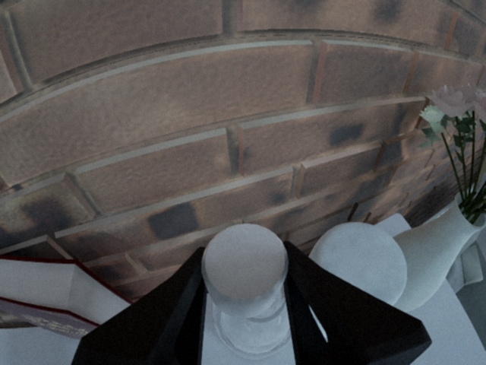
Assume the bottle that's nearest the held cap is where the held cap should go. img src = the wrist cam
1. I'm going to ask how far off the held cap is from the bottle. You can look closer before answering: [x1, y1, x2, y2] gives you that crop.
[170, 215, 320, 365]
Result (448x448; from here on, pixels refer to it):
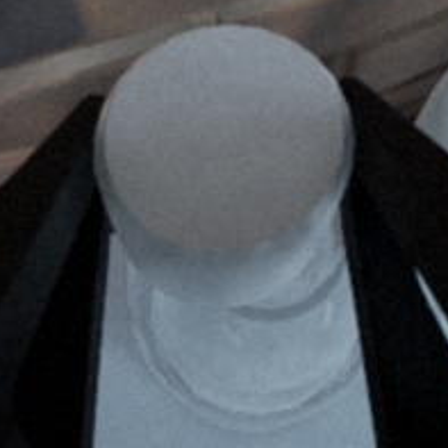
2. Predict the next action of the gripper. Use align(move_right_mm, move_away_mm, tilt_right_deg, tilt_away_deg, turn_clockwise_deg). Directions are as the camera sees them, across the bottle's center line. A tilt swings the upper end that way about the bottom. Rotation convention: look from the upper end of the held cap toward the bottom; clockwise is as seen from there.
align(10.5, 8.5, -1, 0, 0)
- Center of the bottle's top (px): (278,211)
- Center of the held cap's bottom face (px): (222,201)
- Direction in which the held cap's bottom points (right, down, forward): [0.00, 0.67, 0.74]
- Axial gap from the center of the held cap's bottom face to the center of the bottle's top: 29.1 mm
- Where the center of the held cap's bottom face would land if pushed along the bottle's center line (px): (223,245)
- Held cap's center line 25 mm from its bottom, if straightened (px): (220,143)
